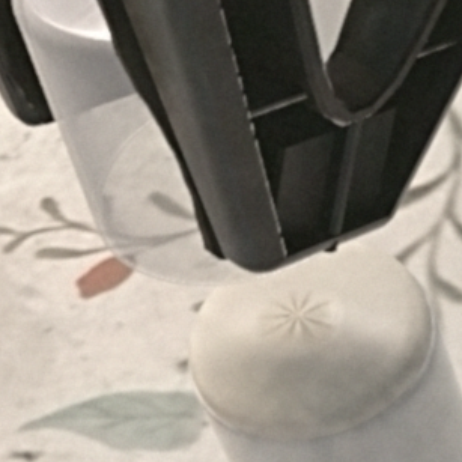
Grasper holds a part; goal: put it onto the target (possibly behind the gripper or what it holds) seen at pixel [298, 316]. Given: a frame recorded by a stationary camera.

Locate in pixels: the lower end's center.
[239, 176]

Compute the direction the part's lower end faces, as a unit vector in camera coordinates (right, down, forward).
[0.36, 0.70, 0.61]

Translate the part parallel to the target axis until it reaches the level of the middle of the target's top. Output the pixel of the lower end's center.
[296, 314]

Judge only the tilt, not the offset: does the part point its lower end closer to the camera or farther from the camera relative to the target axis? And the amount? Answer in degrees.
3 degrees closer

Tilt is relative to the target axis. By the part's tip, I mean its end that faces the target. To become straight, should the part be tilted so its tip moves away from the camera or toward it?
It should be tilted so its tip moves away from the camera.

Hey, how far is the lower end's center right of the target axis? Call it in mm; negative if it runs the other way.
-0.1

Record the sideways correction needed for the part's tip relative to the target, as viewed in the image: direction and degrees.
Right, 3°

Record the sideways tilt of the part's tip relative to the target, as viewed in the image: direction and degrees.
Left, 3°

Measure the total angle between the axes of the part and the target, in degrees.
4
